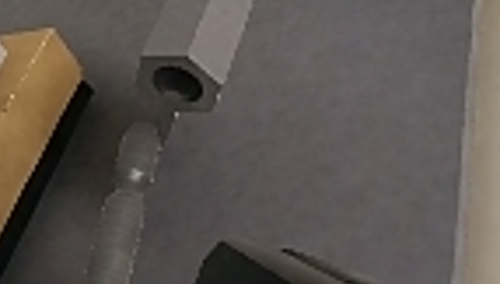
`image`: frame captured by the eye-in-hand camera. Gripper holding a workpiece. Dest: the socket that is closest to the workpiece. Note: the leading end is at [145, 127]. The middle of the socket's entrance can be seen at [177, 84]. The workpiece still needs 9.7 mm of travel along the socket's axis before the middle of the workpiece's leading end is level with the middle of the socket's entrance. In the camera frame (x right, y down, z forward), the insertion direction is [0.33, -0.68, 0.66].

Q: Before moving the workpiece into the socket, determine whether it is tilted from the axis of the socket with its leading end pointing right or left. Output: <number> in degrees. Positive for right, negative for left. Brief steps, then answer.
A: Leading end at [145, 127]
20 mm back along its center line: [121, 222]
If it were straight, that would be at [105, 220]
The difference has a component of 15.1 px right
At about 5.98 px/mm, that's 15.1 / 5.98 = 2.5 mm
Its back end leans asin(2.5 / 20) = 7° that way, so its leading end points left
Final answer: -7

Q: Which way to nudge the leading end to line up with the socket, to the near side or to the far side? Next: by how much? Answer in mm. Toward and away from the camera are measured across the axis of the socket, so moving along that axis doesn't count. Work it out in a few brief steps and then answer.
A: Leading end at [145, 127], socket at [177, 84]
Gap along the axis ≈ 9.7 mm
Pushed straight in, it lands at [161, 88]
Its miss has a component of 9.9 px to the far side
Scale that way ≈ 3.13 px/mm
Offset = 9.9 / 3.13 = 3.2 mm
Final answer: Near side, 3.2 mm
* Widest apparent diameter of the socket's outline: 54 px
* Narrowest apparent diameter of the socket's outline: 32 px
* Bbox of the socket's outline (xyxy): [151, 66, 203, 102]
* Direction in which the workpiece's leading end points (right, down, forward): [0.20, -0.68, 0.70]
